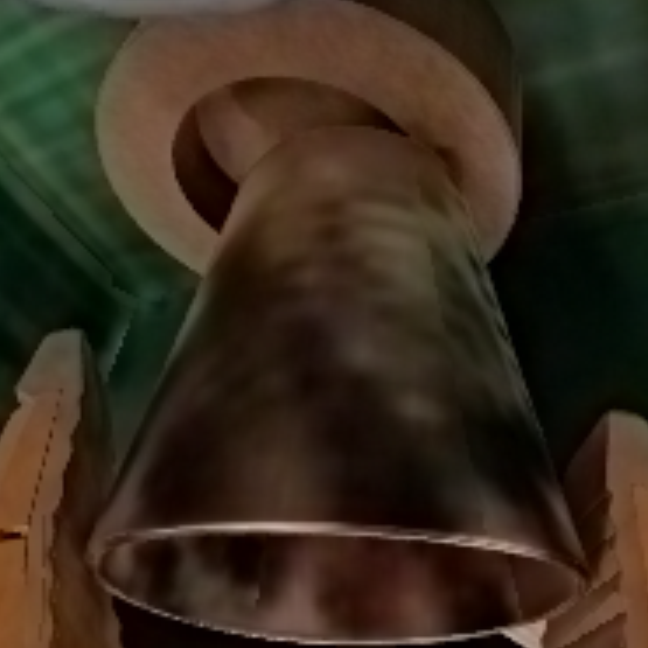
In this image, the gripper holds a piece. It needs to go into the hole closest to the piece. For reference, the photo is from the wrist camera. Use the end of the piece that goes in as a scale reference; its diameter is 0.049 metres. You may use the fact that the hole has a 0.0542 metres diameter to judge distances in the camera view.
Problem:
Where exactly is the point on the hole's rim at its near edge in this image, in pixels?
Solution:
(321, 82)
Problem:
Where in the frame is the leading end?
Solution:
(352, 205)
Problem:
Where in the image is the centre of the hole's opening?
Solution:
(297, 184)
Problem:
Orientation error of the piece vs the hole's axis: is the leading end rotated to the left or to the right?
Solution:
Left
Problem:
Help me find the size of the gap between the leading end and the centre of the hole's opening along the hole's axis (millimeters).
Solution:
4
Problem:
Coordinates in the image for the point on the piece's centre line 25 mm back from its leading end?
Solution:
(347, 309)
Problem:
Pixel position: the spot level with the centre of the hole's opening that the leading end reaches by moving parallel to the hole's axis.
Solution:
(356, 190)
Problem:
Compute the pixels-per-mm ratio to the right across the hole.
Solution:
4.9
